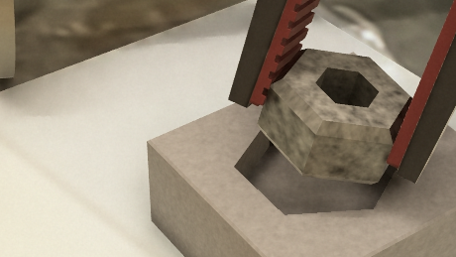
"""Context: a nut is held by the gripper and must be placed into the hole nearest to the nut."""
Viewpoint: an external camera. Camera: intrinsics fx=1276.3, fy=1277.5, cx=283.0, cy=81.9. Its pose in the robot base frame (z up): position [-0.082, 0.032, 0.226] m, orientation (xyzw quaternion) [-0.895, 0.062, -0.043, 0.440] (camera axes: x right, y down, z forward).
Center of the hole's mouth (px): (319, 161)
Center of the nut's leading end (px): (328, 139)
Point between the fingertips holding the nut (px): (336, 116)
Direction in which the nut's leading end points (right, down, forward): [-0.25, 0.78, 0.57]
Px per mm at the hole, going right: 4.3
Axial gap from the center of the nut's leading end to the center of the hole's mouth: 0.79 cm
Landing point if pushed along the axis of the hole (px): (327, 165)
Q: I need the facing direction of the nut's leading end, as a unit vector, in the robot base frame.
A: [-0.23, 0.02, -0.97]
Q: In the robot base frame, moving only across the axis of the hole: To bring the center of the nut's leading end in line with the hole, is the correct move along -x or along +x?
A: -x
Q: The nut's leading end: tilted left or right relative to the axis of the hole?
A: Left
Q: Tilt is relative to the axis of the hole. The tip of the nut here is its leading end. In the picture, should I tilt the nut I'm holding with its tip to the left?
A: No
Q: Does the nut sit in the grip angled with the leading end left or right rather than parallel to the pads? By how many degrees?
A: 0°
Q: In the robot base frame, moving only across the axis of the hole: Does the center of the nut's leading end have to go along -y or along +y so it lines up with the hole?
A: +y
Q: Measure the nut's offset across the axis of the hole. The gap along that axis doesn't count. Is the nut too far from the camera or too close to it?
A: Too close to the camera, by 1.4 mm.
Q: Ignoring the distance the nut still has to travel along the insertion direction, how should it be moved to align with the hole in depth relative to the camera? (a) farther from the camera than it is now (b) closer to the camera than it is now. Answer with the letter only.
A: a
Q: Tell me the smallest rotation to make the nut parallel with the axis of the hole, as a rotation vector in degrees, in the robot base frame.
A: [-1, -13, 0]
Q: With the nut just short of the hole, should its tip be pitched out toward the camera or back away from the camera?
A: Back away from the camera
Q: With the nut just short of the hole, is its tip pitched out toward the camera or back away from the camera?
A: Out toward the camera
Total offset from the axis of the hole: 0.23 cm
